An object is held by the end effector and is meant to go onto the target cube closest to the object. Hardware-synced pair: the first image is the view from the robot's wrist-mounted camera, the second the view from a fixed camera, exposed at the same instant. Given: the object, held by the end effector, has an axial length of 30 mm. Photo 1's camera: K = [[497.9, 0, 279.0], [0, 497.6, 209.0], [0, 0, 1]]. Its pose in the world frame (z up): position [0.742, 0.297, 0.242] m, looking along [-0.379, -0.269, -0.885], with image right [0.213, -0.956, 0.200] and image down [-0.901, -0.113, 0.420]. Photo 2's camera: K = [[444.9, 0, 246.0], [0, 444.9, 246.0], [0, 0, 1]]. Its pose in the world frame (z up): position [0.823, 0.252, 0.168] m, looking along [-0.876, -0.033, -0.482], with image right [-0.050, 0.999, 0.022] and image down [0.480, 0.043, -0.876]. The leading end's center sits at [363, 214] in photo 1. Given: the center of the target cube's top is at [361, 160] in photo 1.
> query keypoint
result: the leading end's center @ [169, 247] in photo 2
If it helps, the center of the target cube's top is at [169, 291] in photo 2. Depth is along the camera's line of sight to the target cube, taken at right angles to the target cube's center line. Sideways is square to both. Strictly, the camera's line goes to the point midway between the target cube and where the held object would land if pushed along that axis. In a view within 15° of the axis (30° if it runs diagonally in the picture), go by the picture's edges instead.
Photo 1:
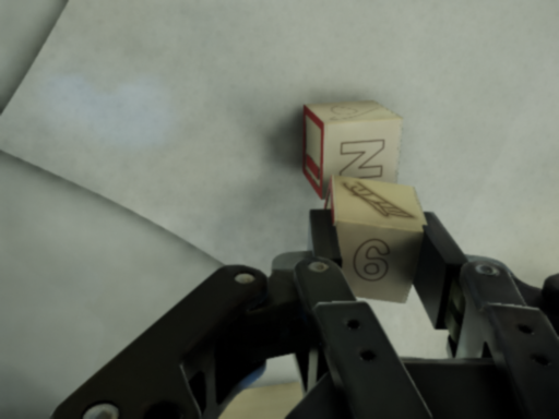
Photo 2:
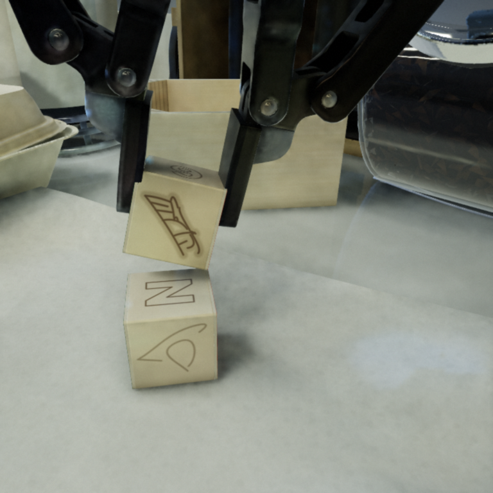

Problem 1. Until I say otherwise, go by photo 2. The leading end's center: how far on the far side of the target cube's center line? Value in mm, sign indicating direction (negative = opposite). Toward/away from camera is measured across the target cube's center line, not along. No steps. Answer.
18.5
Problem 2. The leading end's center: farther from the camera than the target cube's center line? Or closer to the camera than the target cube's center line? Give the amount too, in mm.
18.5 mm farther
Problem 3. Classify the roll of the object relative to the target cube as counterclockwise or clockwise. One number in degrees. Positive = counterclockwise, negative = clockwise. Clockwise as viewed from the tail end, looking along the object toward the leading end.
-7.6
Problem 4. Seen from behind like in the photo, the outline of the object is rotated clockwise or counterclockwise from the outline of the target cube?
clockwise
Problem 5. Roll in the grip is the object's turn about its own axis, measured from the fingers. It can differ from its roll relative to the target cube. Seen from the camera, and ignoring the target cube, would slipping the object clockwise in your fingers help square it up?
No
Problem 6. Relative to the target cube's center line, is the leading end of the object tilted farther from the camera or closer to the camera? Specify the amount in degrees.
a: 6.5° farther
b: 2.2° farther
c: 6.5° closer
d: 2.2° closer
c
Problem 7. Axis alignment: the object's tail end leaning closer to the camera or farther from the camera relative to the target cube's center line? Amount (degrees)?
6.5° farther
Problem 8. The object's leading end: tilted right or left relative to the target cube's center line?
Left
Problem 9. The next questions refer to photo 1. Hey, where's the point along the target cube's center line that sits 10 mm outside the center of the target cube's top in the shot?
[371, 169]
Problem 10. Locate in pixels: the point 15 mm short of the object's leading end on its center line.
[367, 237]
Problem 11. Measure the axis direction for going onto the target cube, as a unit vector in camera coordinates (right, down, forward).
[-0.20, -0.42, 0.89]
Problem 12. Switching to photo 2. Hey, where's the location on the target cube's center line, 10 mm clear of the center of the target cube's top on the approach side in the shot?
[167, 267]
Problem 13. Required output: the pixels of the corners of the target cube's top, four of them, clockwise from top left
[127, 272], [207, 266], [217, 314], [122, 322]
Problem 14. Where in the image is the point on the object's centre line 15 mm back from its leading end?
[177, 209]
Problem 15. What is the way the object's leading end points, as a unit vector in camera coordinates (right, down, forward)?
[-0.25, 0.91, 0.33]
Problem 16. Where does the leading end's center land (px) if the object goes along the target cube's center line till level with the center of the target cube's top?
[170, 264]
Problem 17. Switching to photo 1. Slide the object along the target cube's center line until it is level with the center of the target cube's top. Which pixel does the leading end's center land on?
[356, 206]
